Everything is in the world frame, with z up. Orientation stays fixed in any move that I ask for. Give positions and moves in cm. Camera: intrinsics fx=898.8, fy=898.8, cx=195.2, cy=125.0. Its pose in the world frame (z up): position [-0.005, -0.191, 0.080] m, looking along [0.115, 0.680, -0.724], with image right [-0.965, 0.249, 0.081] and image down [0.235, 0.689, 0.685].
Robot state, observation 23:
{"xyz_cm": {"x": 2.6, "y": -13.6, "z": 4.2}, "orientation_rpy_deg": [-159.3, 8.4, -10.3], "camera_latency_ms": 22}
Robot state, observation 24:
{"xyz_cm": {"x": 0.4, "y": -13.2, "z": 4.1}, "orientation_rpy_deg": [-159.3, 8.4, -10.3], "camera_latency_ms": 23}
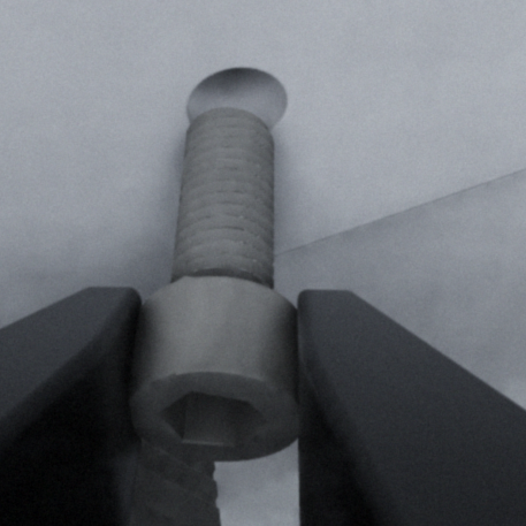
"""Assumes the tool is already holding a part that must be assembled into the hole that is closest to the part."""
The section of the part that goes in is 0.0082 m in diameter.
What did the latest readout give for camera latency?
23 ms
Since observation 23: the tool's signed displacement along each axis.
{"x": -2.2, "y": 0.4, "z": -0.1}
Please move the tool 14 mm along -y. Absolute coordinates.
{"x": 0.4, "y": -14.6, "z": 4.1}
